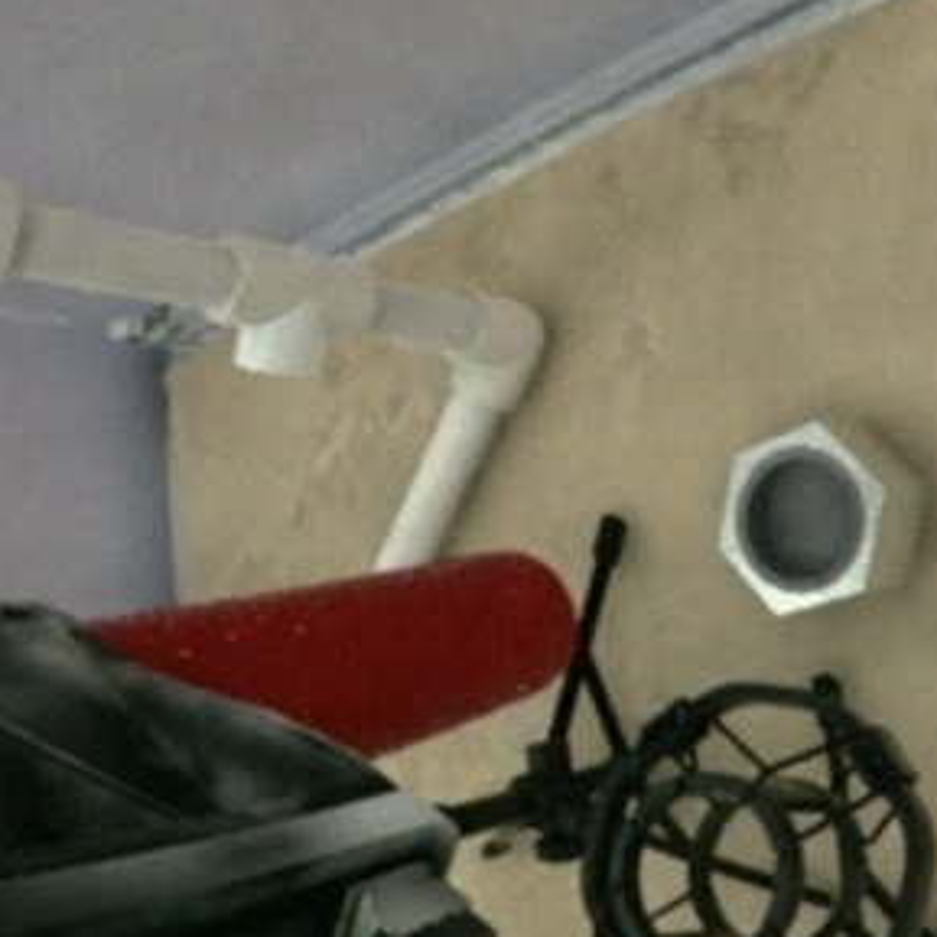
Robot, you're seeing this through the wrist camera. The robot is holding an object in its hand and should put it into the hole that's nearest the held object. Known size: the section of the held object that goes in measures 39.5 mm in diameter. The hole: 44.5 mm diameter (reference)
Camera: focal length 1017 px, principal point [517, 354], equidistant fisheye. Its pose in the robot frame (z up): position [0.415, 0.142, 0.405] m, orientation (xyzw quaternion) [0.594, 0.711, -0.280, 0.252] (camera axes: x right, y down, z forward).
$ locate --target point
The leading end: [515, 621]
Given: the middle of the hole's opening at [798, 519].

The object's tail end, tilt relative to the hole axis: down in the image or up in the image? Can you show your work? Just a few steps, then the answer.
Leading end at [515, 621]
50 mm back along its center line: [391, 659]
If it were straight, that would be at [360, 639]
The difference has a component of 20.0 px down in the image
At about 4.48 px/mm, that's 20.0 / 4.48 = 4.5 mm
Its tail end leans asin(4.5 / 50) = 5° that way, so its leading end points up in the image
Answer: down
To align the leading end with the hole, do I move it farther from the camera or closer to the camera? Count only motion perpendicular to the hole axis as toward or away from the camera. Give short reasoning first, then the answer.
Leading end at [515, 621], hole at [798, 519]
Gap along the axis ≈ 135.2 mm
Pushed straight in, it lands at [775, 582]
Its miss has a component of 29.2 px farther from the camera
Scale that way ≈ 2.43 px/mm
Offset = 29.2 / 2.43 = 12.0 mm
Answer: closer
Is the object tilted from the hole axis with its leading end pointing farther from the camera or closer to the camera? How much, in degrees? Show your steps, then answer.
Leading end at [515, 621]
50 mm back along its center line: [391, 659]
If it were straight, that would be at [360, 639]
The difference has a component of 25.1 px closer to the camera
At about 2.79 px/mm, that's 25.1 / 2.79 = 9.0 mm
Its tail end leans asin(9.0 / 50) = 10° that way, so its leading end points farther from the camera
Answer: 10° farther
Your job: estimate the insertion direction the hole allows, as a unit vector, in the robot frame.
[0.00, 0.00, -1.00]
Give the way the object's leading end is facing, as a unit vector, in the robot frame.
[-0.02, -0.20, -0.98]
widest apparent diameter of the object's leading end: 145 px
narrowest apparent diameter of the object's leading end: 121 px
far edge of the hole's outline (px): [745, 527]
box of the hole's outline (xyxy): [745, 457, 853, 581]
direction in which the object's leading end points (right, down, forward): [0.54, 0.05, 0.84]
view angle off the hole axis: 28°
